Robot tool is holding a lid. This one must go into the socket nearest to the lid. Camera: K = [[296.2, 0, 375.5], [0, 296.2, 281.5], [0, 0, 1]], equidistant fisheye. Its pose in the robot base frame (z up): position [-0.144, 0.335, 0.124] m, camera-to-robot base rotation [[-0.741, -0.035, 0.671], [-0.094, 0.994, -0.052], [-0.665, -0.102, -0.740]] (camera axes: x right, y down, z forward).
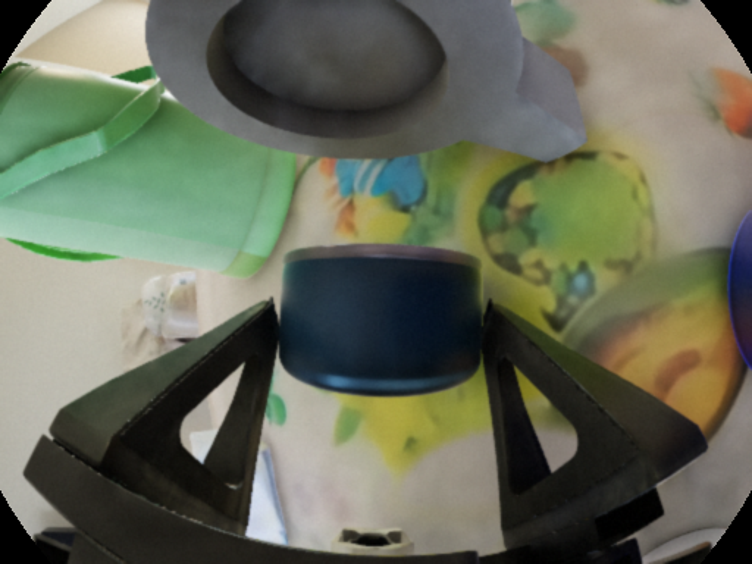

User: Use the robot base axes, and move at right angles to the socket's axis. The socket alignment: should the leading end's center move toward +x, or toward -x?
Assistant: -x

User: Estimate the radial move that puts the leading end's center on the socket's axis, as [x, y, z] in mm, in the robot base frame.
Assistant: [-4.9, 0.0, 40.6]

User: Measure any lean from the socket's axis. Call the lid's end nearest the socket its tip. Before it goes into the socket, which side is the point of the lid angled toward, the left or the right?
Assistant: It's angled toward the left.

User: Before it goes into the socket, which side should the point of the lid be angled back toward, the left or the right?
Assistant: It should be angled back toward the right.

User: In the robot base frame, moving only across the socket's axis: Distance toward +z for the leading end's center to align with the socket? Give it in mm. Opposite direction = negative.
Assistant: 41

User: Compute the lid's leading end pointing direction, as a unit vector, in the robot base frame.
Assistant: [0.05, -1.00, 0.04]

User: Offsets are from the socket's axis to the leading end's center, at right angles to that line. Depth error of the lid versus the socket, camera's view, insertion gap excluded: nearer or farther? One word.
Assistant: farther

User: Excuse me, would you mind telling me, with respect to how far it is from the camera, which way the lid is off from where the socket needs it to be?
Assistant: Too far from the camera

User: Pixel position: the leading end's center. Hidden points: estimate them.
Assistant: [382, 260]

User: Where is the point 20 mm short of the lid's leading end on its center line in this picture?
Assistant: [381, 316]

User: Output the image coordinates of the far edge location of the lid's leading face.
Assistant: [372, 269]

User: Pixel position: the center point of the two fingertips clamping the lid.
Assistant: [379, 317]

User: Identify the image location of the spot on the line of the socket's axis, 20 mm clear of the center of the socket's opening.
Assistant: [311, 132]

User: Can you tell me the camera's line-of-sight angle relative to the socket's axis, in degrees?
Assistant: 50

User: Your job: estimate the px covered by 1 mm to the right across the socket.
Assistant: 3.2

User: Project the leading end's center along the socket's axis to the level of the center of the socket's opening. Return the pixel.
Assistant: [394, 137]

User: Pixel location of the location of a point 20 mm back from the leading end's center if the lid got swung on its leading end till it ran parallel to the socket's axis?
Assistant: [377, 316]

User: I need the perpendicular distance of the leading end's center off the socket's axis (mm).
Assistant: 41
